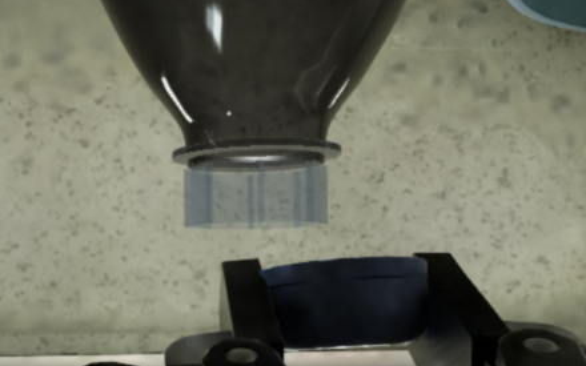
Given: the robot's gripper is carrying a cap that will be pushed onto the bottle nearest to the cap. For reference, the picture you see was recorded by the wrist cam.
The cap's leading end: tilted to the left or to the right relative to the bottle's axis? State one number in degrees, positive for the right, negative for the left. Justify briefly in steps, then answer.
Leading end at (338, 267)
10 mm back along its center line: (342, 319)
If it were straight, that would be at (338, 320)
The difference has a component of 3.6 px to the right
At about 5.4 px/mm, that's 3.6 / 5.4 = 0.7 mm
Its back end leans asin(0.7 / 10) = 4° that way, so its leading end points to the left
Final answer: -4
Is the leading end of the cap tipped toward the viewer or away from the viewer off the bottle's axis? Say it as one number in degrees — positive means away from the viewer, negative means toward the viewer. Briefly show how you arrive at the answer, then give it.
If it were straight, the cap would be seen about 90° from end-on
It's seen about 84° from end-on
Its back end leans 90 - 84 = 6° toward the viewer, so its leading end points away from the viewer
Final answer: 6
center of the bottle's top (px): (256, 226)
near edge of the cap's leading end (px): (341, 257)
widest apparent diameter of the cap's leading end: 172 px
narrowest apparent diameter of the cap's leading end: 17 px
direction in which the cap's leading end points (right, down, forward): [-0.06, -0.99, 0.11]
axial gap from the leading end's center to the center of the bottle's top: 7.9 mm
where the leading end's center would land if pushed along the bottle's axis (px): (337, 225)
